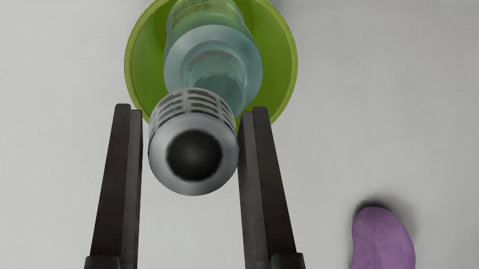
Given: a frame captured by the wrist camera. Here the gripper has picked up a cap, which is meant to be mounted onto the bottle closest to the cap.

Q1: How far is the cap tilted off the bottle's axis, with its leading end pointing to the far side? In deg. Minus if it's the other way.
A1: 4
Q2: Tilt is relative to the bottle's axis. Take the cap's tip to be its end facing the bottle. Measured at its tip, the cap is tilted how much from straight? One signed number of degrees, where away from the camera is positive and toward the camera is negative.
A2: +4°
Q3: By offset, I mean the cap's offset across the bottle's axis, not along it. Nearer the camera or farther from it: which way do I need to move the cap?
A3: Nearer the camera.
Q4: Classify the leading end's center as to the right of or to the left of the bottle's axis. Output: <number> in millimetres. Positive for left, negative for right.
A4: 10.1
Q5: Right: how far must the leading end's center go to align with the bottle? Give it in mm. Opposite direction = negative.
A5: 10.1
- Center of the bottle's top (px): (218, 98)
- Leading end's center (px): (192, 129)
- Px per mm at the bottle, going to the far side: 2.7
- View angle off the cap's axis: 19°
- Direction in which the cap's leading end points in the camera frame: [-0.10, -0.32, 0.94]
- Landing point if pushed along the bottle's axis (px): (190, 103)
